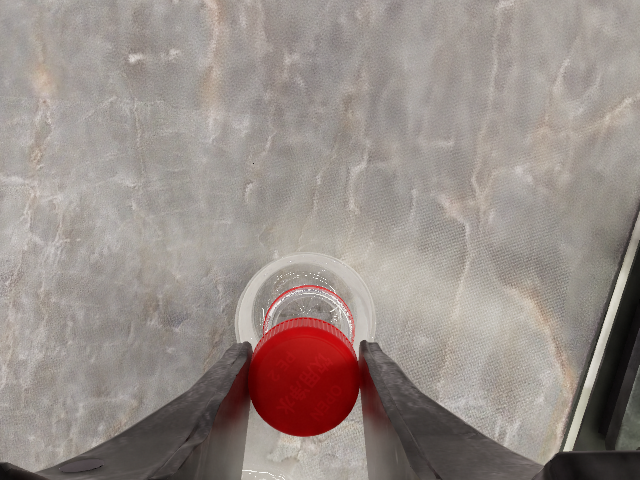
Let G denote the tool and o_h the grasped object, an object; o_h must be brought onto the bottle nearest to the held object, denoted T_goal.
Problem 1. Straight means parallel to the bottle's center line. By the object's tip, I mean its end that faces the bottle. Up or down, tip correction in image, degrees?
Down 9°
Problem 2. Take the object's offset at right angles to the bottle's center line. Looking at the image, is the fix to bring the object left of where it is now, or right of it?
The fix is to bring it right.
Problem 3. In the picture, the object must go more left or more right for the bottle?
More right
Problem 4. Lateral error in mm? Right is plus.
-1.6 mm
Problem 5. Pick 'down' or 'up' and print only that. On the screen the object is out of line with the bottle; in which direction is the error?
down
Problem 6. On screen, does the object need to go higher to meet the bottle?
Yes
